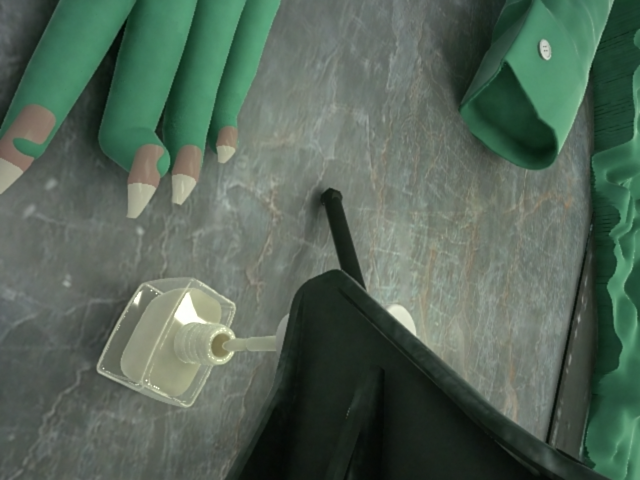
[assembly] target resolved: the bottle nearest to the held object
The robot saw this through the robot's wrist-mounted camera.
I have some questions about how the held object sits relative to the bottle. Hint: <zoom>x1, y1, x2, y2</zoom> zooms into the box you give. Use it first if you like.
<zoom>180, 290, 280, 390</zoom>
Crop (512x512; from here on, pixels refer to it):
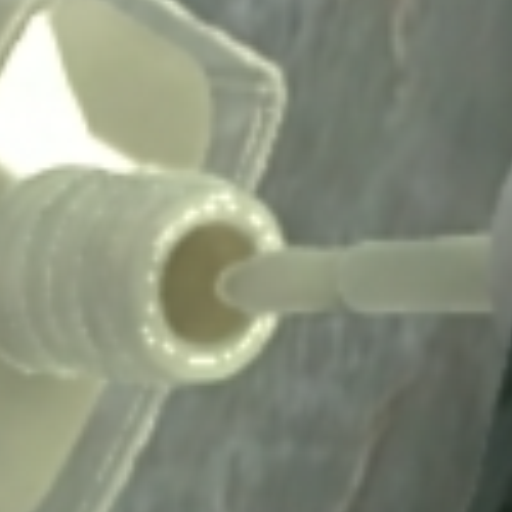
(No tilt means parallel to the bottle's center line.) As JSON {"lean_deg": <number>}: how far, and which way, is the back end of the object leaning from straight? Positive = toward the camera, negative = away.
{"lean_deg": -3}
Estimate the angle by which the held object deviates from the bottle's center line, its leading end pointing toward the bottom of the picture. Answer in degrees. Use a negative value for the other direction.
5
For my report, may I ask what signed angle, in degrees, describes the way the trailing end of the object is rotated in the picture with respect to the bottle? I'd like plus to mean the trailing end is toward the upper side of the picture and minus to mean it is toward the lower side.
+5°
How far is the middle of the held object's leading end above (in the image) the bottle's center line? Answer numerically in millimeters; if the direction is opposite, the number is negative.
0.2
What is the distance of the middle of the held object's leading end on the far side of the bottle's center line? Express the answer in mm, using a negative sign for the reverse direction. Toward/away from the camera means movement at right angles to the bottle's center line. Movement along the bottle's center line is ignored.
-0.5
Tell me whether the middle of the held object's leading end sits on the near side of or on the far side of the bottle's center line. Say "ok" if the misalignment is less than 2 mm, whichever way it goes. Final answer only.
ok
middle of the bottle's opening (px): (212, 284)
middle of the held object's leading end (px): (232, 282)
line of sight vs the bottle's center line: 38 deg
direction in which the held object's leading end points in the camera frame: [-0.76, 0.13, 0.64]
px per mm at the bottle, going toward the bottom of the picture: 18.4
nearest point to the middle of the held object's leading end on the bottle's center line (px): (238, 286)
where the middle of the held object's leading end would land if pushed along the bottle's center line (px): (206, 280)
